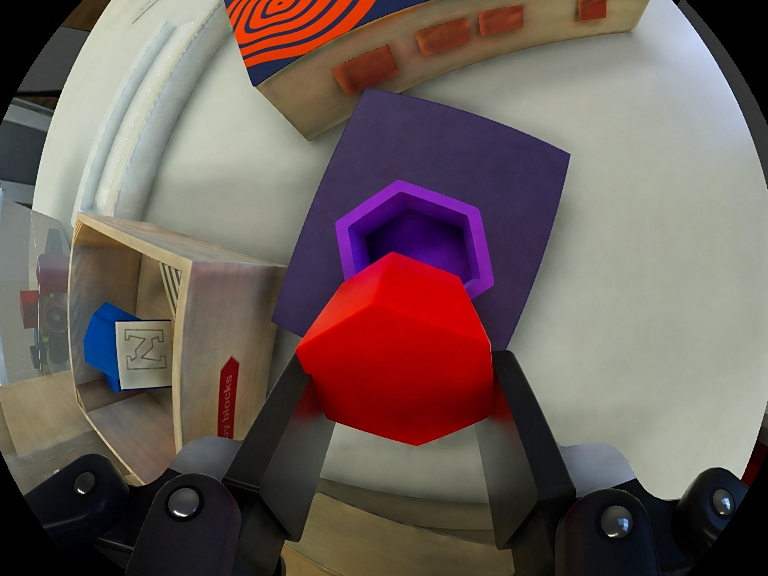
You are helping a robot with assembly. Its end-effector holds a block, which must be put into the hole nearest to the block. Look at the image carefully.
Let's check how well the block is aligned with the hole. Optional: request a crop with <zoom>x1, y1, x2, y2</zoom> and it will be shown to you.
<zoom>270, 120, 620, 470</zoom>
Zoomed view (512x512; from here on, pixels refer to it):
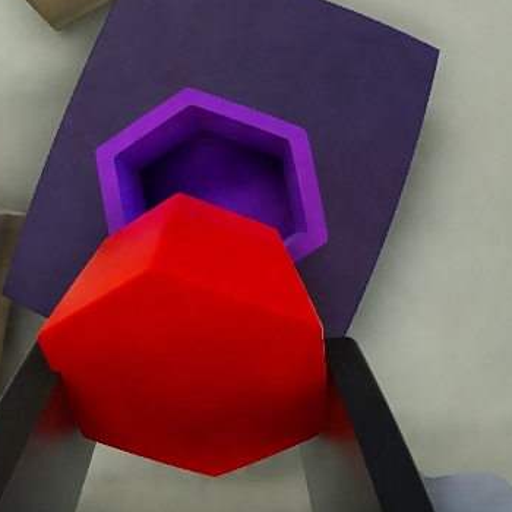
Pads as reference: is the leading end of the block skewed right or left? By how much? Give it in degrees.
Right, 1°
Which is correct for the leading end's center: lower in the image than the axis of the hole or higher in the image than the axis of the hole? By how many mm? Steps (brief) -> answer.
Leading end at [199, 272], hole at [208, 192]
Gap along the axis ≈ 5.4 mm
Pushed straight in, it lands at [201, 270]
Its miss has a component of 78.4 px toward the bottom of the picture
Scale that way ≈ 4.49 px/mm
Offset = 78.4 / 4.49 = 17.5 mm
=> Lower, 17.5 mm
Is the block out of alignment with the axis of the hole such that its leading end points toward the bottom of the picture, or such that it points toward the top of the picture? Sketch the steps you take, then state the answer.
Leading end at [199, 272]
30 mm back along its center line: [193, 352]
If it were straight, that would be at [175, 292]
The difference has a component of 61.6 px toward the bottom of the picture
At about 6.76 px/mm, that's 61.6 / 6.76 = 9.1 mm
Its rear end leans asin(9.1 / 30) = 18° that way, so its leading end points toward the top of the picture
=> Up
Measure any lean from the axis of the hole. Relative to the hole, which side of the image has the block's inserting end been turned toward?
Left
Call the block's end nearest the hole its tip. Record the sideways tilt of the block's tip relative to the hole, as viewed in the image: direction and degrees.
Left, 5°
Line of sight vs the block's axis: 23°
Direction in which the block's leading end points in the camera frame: [0.10, -0.33, 0.94]
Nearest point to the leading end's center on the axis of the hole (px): [206, 189]
